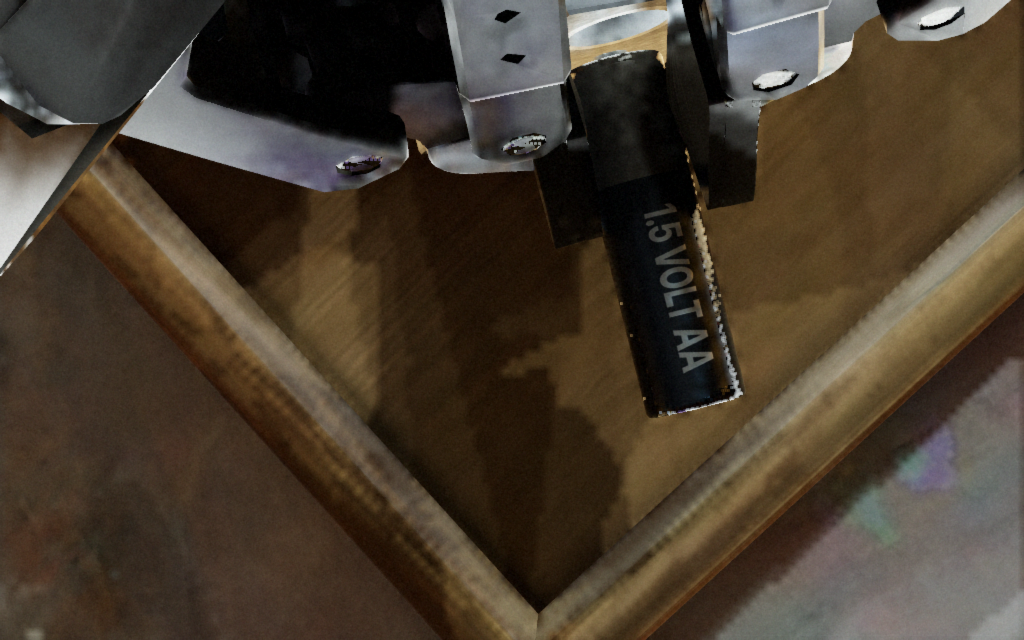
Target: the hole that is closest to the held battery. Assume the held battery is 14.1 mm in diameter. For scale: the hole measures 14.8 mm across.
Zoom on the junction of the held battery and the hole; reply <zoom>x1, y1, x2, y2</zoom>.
<zoom>320, 0, 770, 450</zoom>
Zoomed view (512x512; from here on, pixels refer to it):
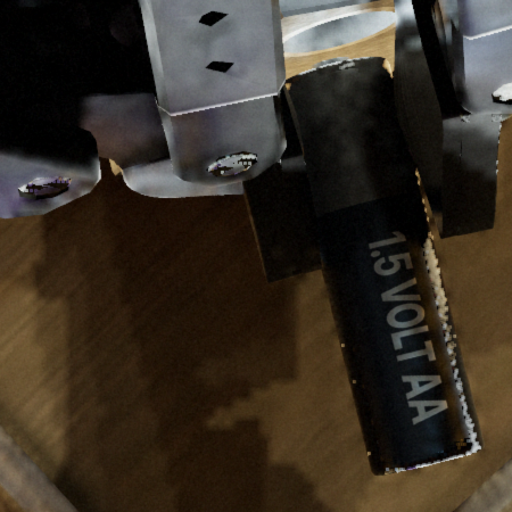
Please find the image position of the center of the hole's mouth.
[339, 32]
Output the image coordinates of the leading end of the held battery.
[329, 62]
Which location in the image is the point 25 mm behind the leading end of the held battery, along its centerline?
[378, 260]
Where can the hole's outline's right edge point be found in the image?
[398, 15]
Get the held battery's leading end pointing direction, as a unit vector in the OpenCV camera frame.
[-0.24, -0.97, 0.04]
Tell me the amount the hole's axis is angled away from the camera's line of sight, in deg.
78
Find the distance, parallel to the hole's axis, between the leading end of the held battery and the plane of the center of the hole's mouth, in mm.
3.1 mm
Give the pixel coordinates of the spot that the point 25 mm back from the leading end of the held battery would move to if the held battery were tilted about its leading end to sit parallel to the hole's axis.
[382, 258]
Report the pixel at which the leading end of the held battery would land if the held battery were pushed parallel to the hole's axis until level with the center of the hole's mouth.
[322, 37]
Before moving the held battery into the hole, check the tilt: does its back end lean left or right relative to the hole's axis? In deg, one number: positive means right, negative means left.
-1
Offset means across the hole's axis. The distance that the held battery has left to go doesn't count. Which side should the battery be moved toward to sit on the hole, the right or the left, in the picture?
right
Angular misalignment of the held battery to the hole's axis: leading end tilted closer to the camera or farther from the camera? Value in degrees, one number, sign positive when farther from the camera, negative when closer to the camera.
-3
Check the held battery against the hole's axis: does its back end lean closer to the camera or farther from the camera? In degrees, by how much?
3 degrees farther
